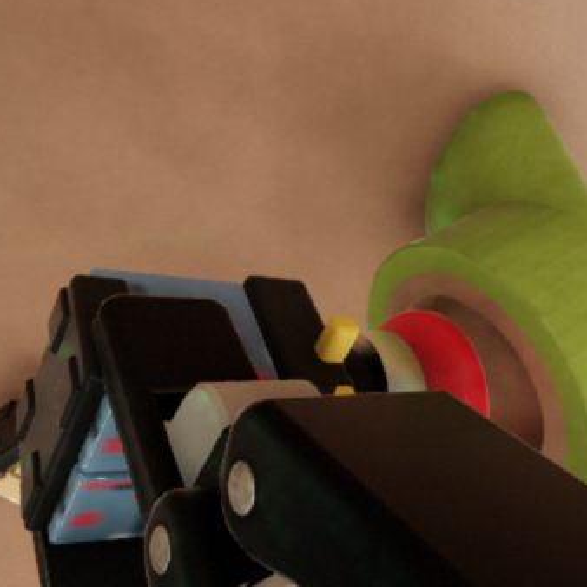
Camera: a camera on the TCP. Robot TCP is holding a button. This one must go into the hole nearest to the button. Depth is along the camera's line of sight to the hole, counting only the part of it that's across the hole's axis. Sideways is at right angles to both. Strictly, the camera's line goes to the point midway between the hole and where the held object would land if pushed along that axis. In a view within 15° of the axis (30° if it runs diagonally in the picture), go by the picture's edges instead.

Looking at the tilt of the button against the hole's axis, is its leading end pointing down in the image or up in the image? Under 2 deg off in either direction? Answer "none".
down
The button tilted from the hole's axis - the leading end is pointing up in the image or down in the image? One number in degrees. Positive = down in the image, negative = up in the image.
24
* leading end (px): (434, 404)
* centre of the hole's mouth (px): (464, 386)
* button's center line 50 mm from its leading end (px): (223, 403)
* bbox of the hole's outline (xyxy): [398, 295, 543, 477]
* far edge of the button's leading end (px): (385, 429)
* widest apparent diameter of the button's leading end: 180 px
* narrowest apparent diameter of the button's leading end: 110 px
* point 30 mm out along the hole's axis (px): (363, 453)
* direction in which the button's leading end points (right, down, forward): [0.82, 0.17, 0.55]
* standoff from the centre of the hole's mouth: 9.3 mm
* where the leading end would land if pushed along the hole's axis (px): (463, 385)
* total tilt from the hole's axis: 27 deg
